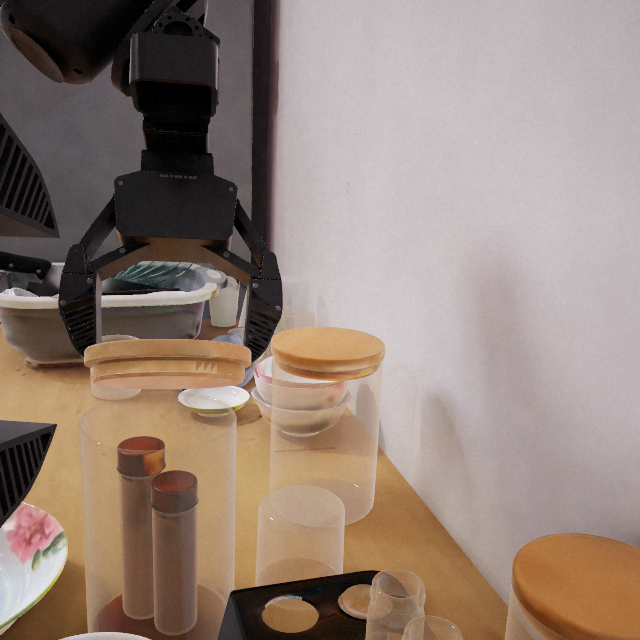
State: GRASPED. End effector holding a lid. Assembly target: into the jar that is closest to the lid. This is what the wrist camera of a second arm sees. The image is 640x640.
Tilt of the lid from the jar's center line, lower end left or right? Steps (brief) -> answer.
Lower end at x=169, y=383
20 mm back along its center line: x=169, y=351
If it were straight, that would be at x=168, y=352
The difference has a component of 1.0 px right
At about 1.65 px/mm, that's 1.0 / 1.65 = 0.6 mm
Its top leans asin(0.6 / 20) = 2° that way, so its lower end points left
Answer: Left
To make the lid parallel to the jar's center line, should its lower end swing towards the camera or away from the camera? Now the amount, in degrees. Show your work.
If it were straight, the lid would be seen about 70° from end-on
It's seen about 95° from end-on
Its top leans 95 - 70 = 25° away from the camera, so its lower end points towards the camera
Answer: Away, 25°
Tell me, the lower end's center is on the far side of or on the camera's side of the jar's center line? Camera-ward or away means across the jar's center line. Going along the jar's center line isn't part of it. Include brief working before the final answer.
Lower end at x=169, y=383, jar at x=159, y=418
Gap along the axis ≈ 27.0 mm
Pushed straight in, it lands at x=169, y=423
Its miss has a component of 6.1 px towards the camera
Scale that way ≈ 0.61 px/mm
Offset = 6.1 / 0.61 = 10.0 mm
Answer: Camera's side
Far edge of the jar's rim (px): x=159, y=392
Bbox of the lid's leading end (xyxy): [92, 376, 242, 389]
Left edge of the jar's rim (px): x=81, y=421
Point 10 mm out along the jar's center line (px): x=159, y=403
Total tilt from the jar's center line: 25°
